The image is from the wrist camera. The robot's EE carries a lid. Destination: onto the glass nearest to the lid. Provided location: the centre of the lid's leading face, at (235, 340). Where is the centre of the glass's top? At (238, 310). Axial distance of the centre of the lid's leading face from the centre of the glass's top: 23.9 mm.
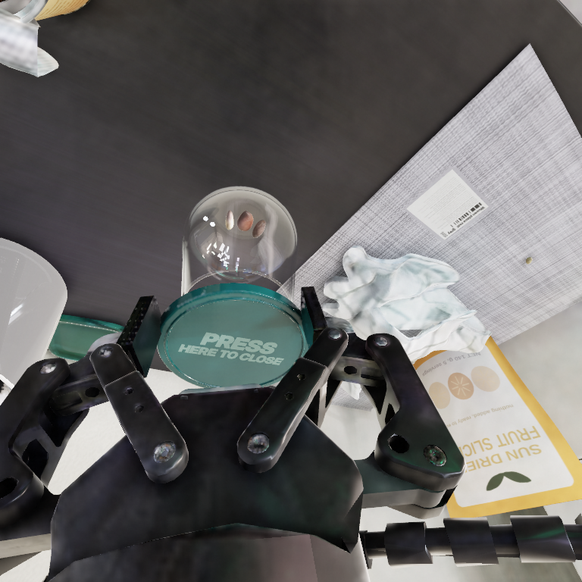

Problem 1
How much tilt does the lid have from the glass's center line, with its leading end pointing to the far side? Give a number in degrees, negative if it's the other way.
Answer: 6.3
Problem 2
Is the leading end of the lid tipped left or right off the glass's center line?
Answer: left
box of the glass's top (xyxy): [180, 269, 293, 342]
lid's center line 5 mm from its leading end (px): (235, 347)
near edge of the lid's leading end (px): (238, 282)
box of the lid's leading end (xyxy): [156, 282, 308, 383]
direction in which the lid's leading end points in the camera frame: [-0.11, -0.64, 0.76]
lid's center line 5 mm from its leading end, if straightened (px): (235, 347)
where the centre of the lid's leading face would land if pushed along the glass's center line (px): (237, 310)
